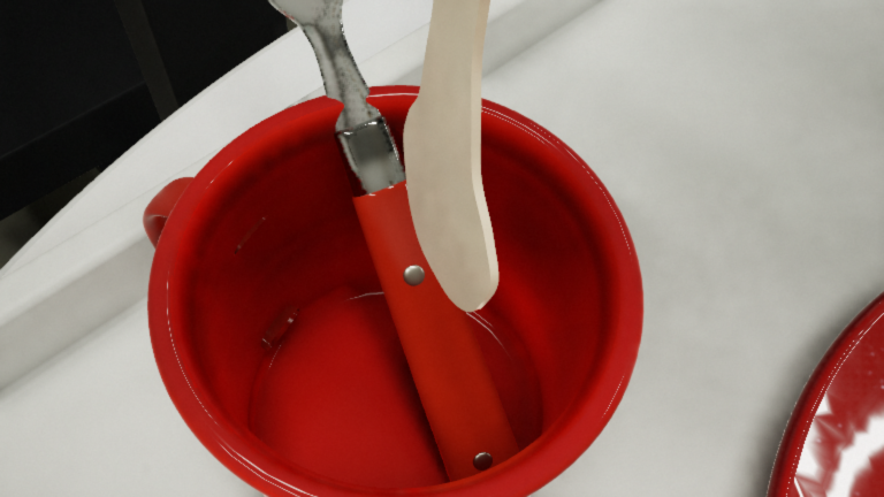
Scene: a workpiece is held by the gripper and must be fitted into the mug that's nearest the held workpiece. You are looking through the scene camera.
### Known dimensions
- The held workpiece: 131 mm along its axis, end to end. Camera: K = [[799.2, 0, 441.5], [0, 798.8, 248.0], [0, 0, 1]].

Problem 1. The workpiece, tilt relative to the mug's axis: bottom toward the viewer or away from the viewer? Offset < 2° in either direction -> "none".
none

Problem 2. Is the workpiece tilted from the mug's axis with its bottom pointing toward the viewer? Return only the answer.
yes

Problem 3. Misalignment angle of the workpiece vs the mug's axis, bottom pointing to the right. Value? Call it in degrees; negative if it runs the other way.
-1

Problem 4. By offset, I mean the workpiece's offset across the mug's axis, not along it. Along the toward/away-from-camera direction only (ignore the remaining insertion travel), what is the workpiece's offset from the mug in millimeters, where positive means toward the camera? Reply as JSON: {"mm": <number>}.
{"mm": 2}

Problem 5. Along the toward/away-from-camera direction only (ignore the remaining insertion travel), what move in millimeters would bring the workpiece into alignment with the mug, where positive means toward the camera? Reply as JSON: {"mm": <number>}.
{"mm": -2}

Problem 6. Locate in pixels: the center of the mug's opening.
[404, 269]

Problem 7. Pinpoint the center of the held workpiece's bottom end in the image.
[437, 271]

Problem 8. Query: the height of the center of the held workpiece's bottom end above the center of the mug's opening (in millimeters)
3 mm

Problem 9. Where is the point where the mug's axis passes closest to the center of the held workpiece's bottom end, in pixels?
[405, 260]

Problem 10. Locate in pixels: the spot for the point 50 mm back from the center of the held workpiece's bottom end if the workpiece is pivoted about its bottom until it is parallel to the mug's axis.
[455, 81]

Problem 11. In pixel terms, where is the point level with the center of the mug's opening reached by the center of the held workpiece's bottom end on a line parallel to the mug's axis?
[436, 280]

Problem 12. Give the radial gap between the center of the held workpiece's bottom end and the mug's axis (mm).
6 mm
